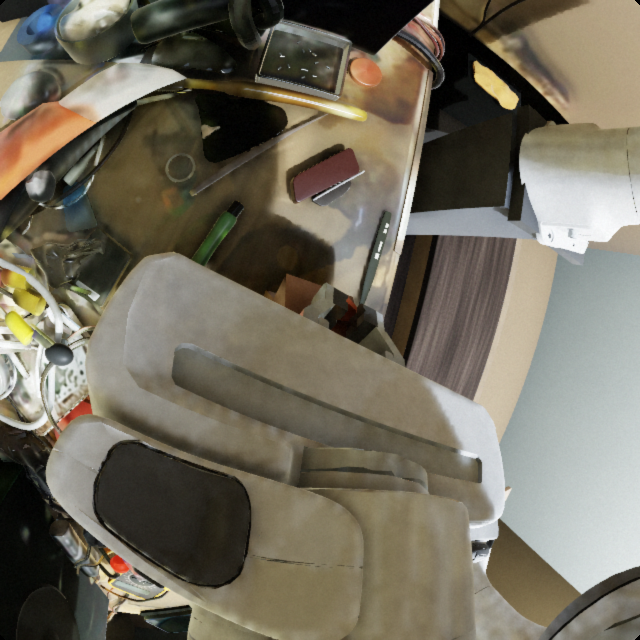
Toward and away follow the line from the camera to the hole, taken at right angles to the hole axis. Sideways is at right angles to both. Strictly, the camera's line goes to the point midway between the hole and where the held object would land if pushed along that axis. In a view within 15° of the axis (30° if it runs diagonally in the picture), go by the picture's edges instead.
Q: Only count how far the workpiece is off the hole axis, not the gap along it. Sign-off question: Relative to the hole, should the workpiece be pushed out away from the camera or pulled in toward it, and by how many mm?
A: In toward the camera, 1.9 mm
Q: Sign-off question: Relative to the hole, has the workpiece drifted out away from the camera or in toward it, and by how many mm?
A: Out away from the camera, 1.9 mm
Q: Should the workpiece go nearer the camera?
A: Yes
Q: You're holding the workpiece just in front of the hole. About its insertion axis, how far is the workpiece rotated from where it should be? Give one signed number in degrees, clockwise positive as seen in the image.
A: +9°
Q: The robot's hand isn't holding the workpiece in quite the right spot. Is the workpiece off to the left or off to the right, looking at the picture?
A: It's off to the left.
